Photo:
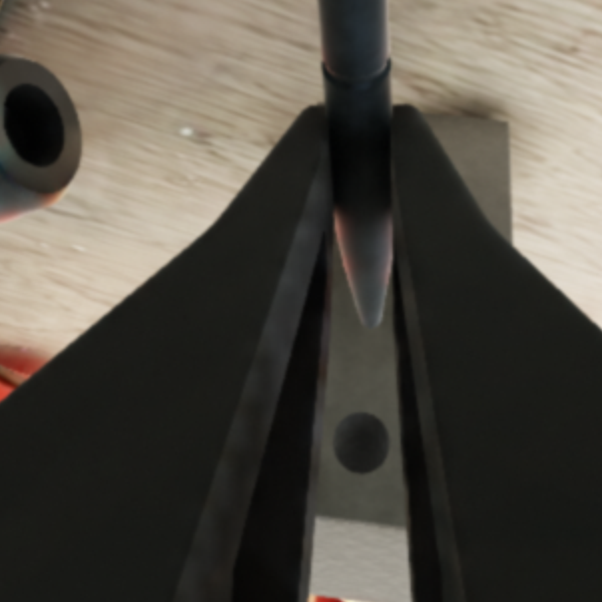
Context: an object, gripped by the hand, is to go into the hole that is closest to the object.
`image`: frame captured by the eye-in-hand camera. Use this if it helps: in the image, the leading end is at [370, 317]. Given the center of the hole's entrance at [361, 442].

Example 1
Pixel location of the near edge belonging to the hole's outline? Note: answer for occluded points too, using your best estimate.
[359, 473]

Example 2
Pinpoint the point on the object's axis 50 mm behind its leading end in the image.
[357, 77]

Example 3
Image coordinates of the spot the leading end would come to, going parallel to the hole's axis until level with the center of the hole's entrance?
[363, 415]

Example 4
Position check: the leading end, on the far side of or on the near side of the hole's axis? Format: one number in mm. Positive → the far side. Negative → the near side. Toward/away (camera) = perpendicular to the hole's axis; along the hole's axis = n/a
4

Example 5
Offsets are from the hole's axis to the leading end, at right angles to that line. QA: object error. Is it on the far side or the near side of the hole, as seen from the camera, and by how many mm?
Far side, 4 mm

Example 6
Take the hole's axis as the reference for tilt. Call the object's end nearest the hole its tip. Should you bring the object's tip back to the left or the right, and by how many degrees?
The left, 4°

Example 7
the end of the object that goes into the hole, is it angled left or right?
right
